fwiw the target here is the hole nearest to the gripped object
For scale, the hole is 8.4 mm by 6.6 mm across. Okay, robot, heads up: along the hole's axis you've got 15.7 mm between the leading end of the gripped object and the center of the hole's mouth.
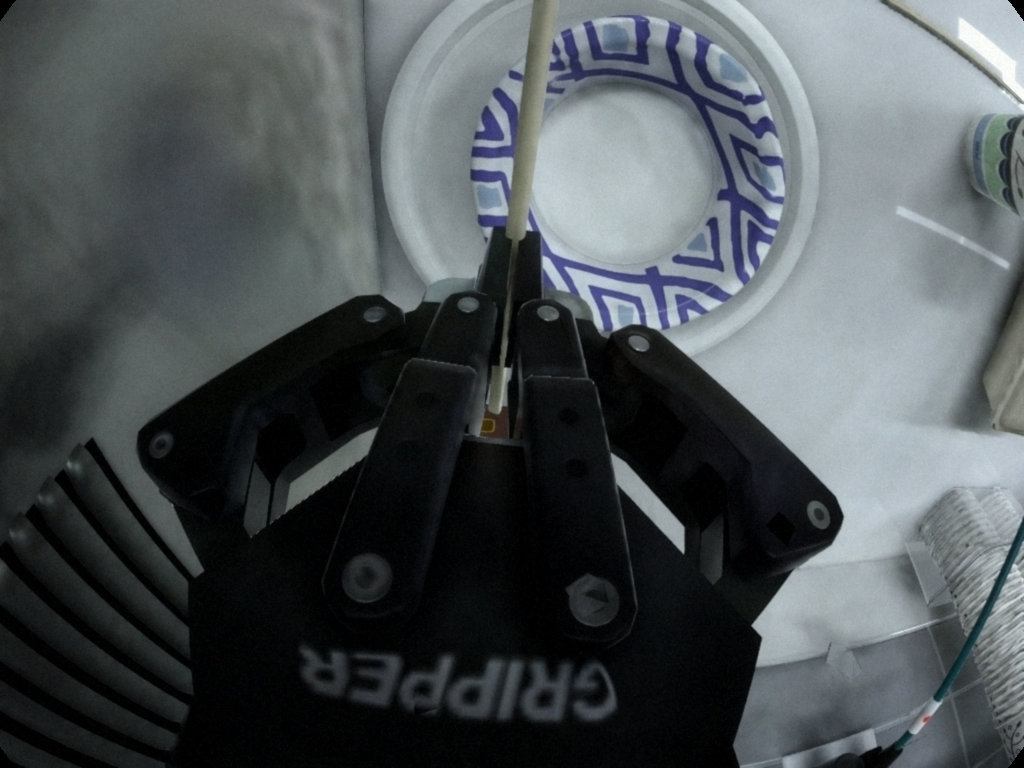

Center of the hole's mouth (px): (485, 425)
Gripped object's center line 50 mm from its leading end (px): (500, 361)
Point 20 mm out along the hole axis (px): (487, 411)
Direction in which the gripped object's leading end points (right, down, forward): [-0.08, 0.45, 0.89]
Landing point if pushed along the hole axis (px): (493, 420)
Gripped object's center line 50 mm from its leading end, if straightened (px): (501, 362)
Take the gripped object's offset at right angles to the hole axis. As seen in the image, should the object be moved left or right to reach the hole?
Left
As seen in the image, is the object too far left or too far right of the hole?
Too far right
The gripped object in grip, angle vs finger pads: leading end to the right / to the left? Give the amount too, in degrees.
0°
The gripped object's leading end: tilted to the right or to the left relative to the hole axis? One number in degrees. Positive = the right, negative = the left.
1
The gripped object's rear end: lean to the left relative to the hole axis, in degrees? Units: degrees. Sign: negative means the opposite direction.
1
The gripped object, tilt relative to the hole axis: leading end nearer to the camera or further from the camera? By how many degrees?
Nearer, 1°
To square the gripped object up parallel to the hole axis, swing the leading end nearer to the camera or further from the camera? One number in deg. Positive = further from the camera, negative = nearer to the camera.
1
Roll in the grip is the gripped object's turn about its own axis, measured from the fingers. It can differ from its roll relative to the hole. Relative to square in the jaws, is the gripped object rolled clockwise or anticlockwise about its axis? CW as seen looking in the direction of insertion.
Clockwise
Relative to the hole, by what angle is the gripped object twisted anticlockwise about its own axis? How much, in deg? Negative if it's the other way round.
-23
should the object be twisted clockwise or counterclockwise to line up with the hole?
counterclockwise
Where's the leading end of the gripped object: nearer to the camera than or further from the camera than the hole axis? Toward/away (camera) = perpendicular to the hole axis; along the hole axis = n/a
Further
